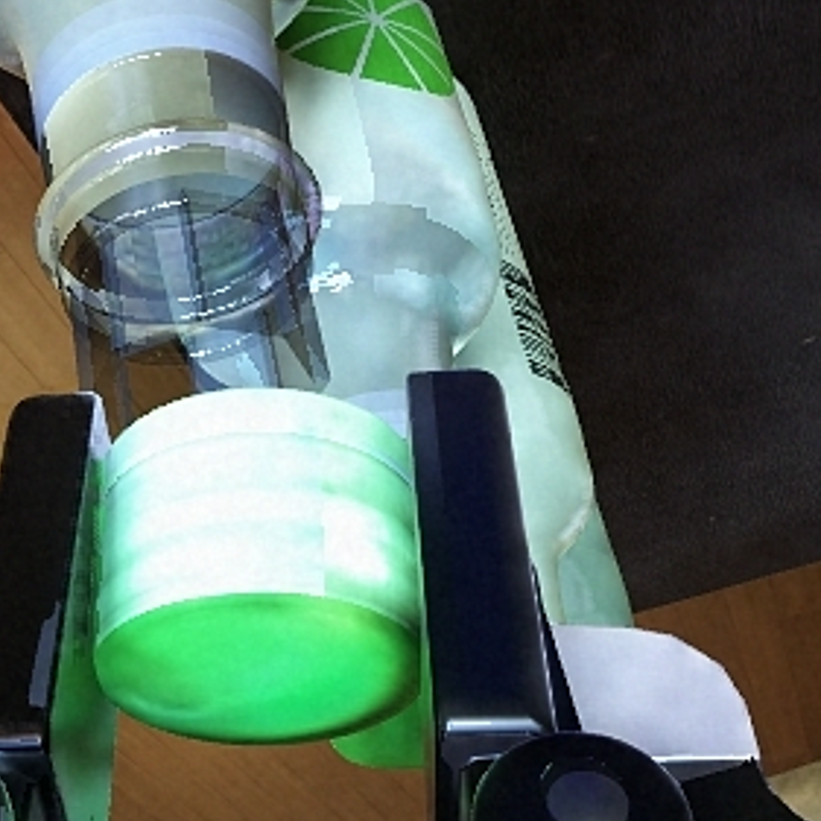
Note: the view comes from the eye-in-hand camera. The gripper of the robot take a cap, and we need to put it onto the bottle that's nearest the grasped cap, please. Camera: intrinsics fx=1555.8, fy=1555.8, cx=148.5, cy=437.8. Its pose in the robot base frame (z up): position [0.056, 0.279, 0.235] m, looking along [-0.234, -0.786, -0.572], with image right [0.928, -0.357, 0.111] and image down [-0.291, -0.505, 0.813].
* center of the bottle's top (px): (206, 394)
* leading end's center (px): (258, 480)
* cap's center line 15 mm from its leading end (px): (260, 646)
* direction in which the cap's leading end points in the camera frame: [0.03, -0.82, 0.57]
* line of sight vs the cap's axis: 57 degrees
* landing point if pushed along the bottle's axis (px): (245, 407)
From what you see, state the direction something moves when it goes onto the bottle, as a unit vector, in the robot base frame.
[0.00, 0.00, -1.00]
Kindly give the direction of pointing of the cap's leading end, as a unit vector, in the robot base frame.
[0.14, -0.05, -0.99]
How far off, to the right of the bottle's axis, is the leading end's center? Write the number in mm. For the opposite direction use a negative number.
3
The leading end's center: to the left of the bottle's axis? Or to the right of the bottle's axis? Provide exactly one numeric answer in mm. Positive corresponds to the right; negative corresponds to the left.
3
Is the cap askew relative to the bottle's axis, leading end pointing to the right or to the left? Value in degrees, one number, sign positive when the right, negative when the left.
8
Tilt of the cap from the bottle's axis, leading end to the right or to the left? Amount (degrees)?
right, 8 degrees
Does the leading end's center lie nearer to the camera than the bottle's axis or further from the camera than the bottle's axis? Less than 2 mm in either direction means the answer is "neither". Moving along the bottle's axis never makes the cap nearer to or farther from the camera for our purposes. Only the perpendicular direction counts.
further
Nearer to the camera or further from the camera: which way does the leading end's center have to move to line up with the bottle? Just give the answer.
nearer
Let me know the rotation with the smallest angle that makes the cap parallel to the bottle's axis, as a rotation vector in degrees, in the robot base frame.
[3, 8, 0]
